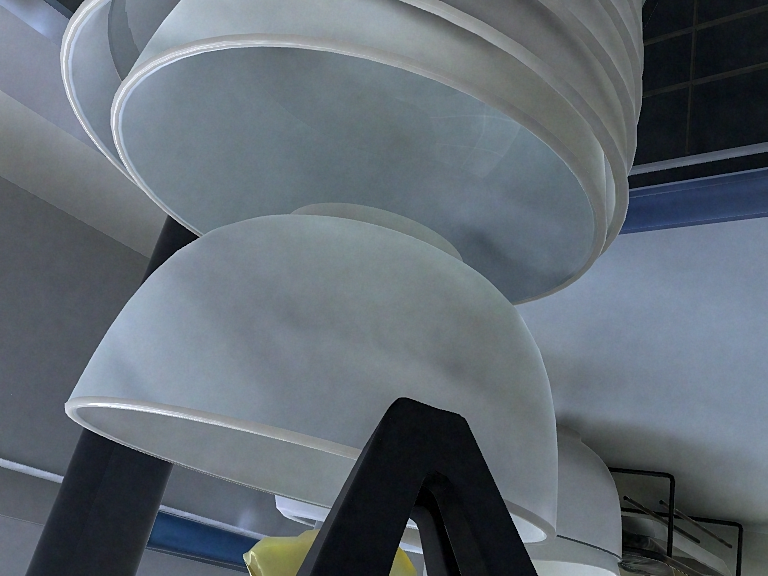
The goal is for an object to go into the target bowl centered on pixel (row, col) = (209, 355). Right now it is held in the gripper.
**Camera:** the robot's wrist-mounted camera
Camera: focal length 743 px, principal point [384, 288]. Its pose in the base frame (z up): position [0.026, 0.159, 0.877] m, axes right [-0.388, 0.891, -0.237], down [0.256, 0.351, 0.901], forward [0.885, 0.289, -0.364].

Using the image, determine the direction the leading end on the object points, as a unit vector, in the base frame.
[0.00, 0.00, -1.00]
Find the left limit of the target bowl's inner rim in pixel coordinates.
[128, 144]
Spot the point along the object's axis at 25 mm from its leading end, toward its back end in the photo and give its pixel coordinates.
[349, 337]
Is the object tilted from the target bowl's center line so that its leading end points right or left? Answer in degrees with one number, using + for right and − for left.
0.0
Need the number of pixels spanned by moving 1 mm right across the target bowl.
4.1
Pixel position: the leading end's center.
[373, 251]
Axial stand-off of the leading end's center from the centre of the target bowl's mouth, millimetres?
1.5 mm
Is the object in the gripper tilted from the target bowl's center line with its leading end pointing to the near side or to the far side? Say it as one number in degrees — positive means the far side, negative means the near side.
0.2
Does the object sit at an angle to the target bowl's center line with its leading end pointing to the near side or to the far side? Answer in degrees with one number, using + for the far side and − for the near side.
0.2
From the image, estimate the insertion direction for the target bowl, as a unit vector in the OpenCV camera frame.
[0.24, -0.90, 0.36]
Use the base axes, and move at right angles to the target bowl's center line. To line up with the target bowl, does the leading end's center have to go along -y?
Yes
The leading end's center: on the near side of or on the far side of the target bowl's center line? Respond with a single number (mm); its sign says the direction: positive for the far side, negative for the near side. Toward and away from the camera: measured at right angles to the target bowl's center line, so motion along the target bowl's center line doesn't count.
18.0
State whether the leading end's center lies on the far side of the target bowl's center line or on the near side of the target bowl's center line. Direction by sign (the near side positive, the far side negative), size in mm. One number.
-18.0
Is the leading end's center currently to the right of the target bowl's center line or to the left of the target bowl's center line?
Right
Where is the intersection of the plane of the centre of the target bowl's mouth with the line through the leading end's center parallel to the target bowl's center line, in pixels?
[374, 246]
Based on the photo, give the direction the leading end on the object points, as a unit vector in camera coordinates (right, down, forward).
[0.24, -0.90, 0.37]
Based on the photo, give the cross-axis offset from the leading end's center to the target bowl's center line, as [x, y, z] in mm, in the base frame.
[-15.4, -11.7, 0.0]
